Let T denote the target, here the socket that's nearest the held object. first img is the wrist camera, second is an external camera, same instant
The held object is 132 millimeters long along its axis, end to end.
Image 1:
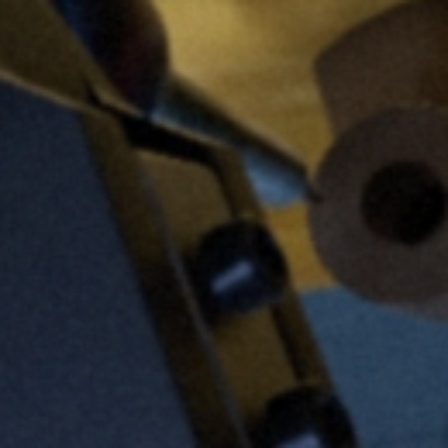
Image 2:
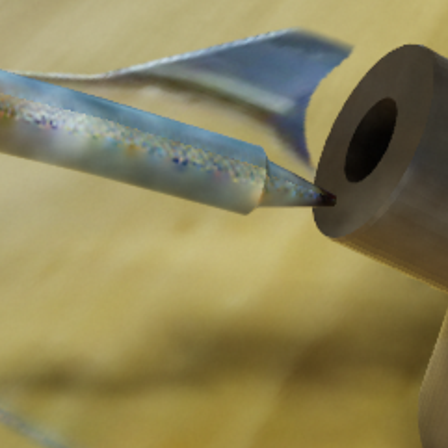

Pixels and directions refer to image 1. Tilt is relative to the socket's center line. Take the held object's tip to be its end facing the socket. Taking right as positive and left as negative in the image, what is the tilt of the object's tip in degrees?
9°
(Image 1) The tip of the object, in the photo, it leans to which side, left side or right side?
right
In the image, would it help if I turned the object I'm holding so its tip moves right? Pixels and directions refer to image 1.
No
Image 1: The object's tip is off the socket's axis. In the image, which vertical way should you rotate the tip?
Up
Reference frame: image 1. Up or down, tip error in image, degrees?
Down 7°
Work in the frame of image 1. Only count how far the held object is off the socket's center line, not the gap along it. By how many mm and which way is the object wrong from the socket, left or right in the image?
8.2 mm left
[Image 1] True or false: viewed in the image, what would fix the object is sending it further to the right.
True
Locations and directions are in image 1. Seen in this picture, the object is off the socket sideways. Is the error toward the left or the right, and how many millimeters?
Toward the left, 8.2 mm
